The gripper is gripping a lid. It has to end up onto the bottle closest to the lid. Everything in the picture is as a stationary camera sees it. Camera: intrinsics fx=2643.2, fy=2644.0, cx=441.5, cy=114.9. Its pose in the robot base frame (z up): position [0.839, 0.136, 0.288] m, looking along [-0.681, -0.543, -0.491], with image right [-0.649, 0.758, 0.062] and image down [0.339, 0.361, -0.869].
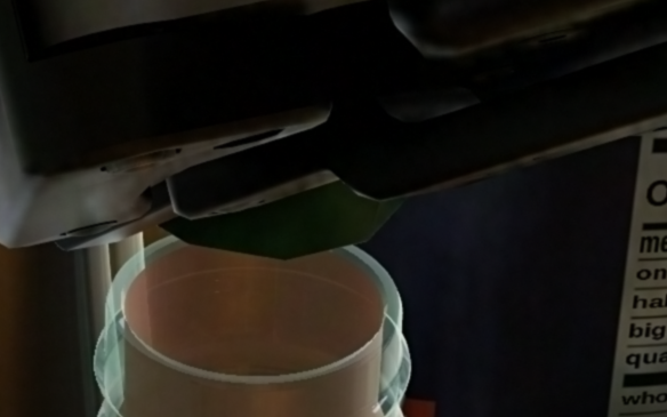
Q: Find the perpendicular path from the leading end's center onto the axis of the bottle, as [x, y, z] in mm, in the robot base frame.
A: [0.0, 3.0, 0.0]
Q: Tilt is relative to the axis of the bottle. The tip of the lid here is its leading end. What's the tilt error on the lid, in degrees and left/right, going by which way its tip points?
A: 11° left
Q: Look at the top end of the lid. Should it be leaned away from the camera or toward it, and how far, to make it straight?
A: Away from the camera, 11 degrees
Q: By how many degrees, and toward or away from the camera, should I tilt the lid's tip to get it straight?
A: 11 degrees, toward the camera.
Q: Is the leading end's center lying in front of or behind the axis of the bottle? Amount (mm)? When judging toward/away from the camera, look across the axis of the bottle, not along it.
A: 2.1 mm behind
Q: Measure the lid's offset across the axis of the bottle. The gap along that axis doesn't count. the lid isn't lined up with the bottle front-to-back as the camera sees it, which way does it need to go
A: forward, toward the camera
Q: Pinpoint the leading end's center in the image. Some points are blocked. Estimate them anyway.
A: (241, 132)
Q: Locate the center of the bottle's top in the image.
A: (254, 298)
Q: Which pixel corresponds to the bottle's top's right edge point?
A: (403, 302)
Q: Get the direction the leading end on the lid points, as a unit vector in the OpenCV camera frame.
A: [-0.26, 0.74, 0.62]
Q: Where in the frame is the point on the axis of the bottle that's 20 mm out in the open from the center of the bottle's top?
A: (259, 151)
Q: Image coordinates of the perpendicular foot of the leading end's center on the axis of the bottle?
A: (260, 142)
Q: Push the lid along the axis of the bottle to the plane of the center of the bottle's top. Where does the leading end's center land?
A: (236, 288)
